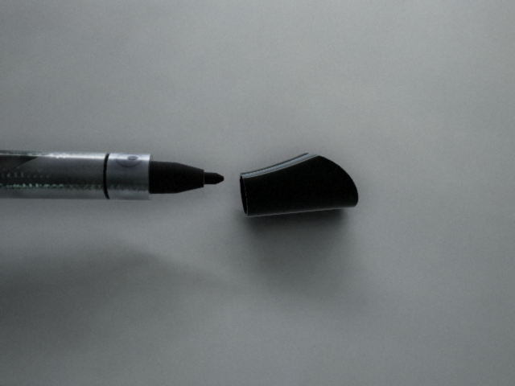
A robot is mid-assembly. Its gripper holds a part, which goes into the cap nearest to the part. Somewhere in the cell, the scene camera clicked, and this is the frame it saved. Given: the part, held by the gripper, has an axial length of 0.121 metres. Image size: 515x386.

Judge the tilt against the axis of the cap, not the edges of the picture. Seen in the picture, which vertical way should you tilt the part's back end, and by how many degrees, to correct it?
Down, 8°

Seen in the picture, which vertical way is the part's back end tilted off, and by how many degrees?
Up, 8°

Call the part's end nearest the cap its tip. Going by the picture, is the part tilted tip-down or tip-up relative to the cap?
tip-down

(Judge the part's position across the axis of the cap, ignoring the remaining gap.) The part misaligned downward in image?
No
